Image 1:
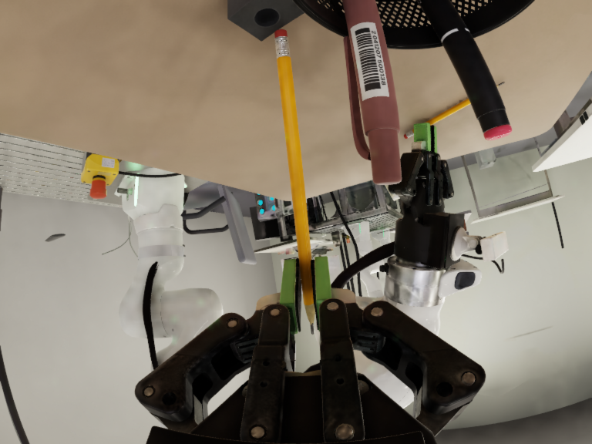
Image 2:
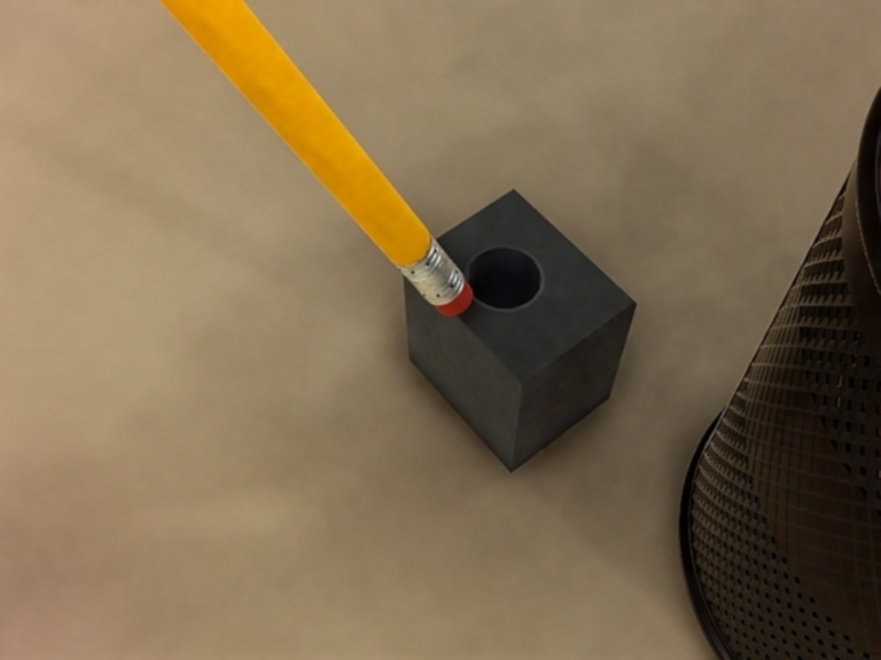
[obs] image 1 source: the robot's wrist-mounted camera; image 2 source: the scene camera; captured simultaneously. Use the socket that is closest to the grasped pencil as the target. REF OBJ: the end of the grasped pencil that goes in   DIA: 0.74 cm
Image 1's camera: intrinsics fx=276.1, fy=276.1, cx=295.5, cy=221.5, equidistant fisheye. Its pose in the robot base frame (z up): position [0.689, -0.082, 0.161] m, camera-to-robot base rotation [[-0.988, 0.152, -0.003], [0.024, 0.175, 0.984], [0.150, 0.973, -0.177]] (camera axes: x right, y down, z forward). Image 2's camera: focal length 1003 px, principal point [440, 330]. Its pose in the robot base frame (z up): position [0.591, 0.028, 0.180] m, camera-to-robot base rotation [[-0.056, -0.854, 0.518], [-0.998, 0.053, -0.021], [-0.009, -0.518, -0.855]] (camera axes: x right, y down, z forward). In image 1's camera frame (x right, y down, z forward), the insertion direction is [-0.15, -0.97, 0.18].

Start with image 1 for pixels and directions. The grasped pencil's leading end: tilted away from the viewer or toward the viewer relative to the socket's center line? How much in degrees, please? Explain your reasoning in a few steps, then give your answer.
If it were straight, the grasped pencil would be seen about 40° from end-on
It's seen about 66° from end-on
Its back end leans 66 - 40 = 26° away from the viewer, so its leading end points toward the viewer
=> 26 deg toward
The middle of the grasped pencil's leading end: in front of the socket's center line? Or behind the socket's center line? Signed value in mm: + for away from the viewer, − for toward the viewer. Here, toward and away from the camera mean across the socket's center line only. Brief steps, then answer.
Image 1: leading end at [280, 31], socket at [266, 17]
Image 2: leading end at [455, 300], socket at [504, 277]
Let g be the gap along the axis, d the offset away from image 1's camera, and s the offset to the right in image 1
s ≈ 5.8 mm
In image 1 it looks 9.0 mm out along the axis: 0.6 g + 0.8 d - 0.02 s = 9.0
In image 2 it looks -7.8 mm across the axis (right is positive): -0.98 d + 0.2 s = -7.8
Solving: g = 3.0 mm, d = 9.1 mm
=> 9.1
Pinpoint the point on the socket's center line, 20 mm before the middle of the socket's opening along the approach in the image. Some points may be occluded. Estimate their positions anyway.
[270, 40]
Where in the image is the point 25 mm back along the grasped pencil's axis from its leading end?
[285, 72]
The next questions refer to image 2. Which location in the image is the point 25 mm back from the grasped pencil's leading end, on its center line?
[384, 216]
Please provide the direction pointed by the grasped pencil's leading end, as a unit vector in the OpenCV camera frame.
[0.44, 0.48, 0.76]
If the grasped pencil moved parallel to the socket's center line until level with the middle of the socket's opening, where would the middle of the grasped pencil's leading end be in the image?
[455, 310]
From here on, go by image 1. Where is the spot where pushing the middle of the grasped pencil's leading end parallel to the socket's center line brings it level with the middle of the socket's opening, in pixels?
[279, 27]
